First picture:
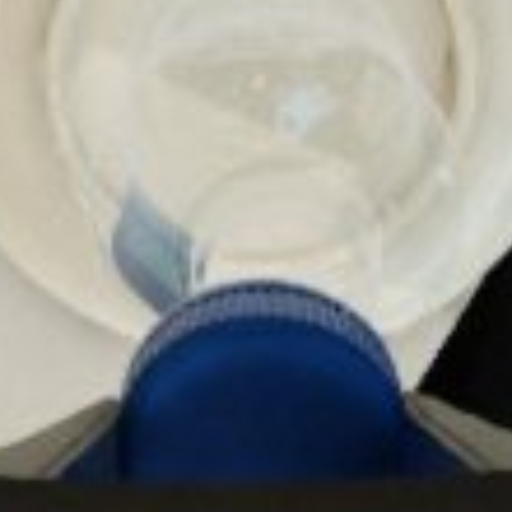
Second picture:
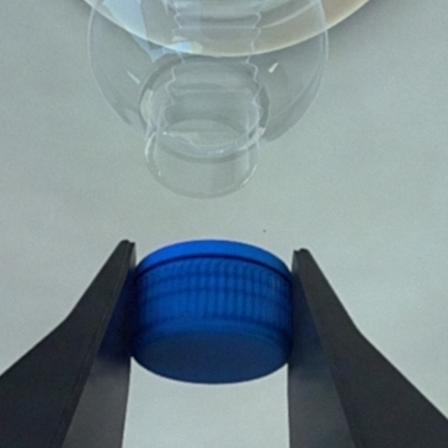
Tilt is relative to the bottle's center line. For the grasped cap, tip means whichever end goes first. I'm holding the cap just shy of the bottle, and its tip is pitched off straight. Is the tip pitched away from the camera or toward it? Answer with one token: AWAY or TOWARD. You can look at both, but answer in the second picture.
TOWARD
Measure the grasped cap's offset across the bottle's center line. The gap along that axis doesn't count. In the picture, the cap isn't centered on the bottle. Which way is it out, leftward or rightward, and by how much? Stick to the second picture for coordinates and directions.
Rightward, 3.9 mm
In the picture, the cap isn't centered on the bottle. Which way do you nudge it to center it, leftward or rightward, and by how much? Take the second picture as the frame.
Leftward, 3.9 mm
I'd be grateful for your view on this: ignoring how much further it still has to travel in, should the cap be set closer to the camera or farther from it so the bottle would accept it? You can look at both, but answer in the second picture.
closer
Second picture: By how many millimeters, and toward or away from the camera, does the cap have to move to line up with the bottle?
0.9 mm toward the camera.
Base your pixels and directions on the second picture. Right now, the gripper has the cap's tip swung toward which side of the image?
Left
